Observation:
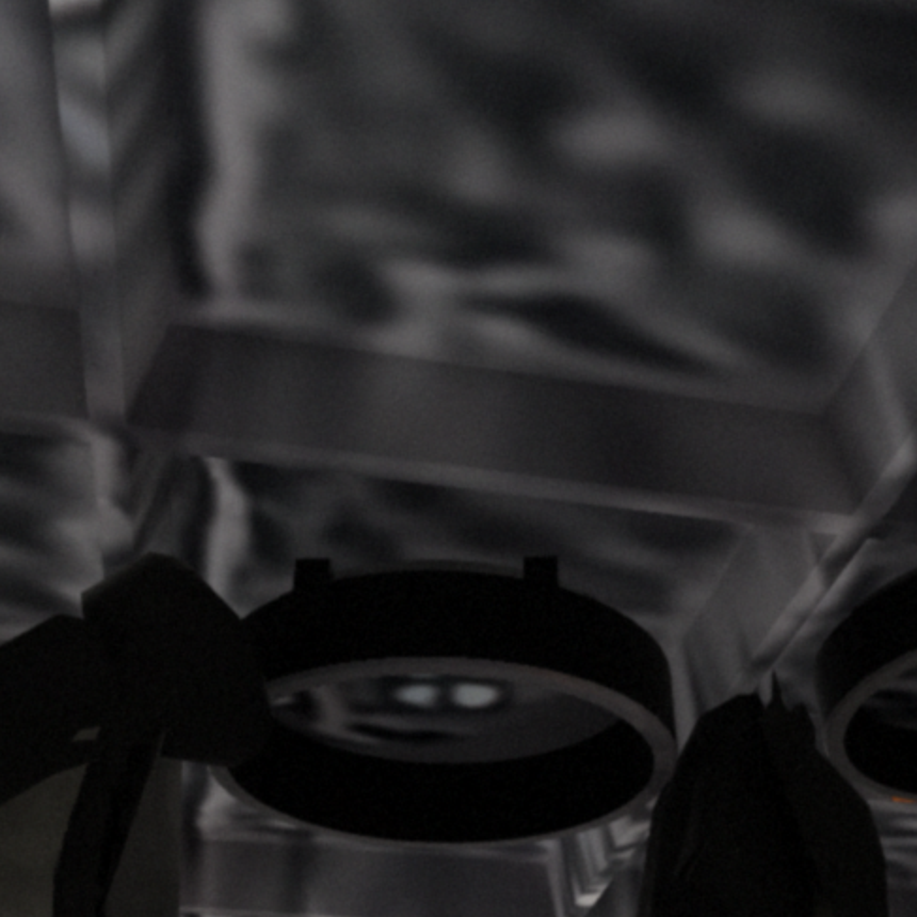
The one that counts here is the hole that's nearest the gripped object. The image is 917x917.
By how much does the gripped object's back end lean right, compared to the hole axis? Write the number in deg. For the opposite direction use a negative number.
0
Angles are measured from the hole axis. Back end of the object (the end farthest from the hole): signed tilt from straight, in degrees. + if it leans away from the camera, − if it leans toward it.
3°
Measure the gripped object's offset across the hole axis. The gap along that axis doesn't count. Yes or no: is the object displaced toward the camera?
Yes
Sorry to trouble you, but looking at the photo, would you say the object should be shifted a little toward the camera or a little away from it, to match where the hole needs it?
away
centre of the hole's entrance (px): [449, 648]
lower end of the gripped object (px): [444, 663]
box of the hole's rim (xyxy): [125, 445, 839, 781]
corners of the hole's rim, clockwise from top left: [125, 445], [839, 534], [662, 781], [143, 737]
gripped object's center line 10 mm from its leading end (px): [441, 752]
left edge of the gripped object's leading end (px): [233, 657]
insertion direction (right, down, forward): [-0.01, -0.79, 0.61]
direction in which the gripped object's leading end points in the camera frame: [0.00, -0.83, 0.56]
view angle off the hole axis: 59°
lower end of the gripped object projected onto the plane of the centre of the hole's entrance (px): [444, 634]
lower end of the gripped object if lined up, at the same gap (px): [448, 676]
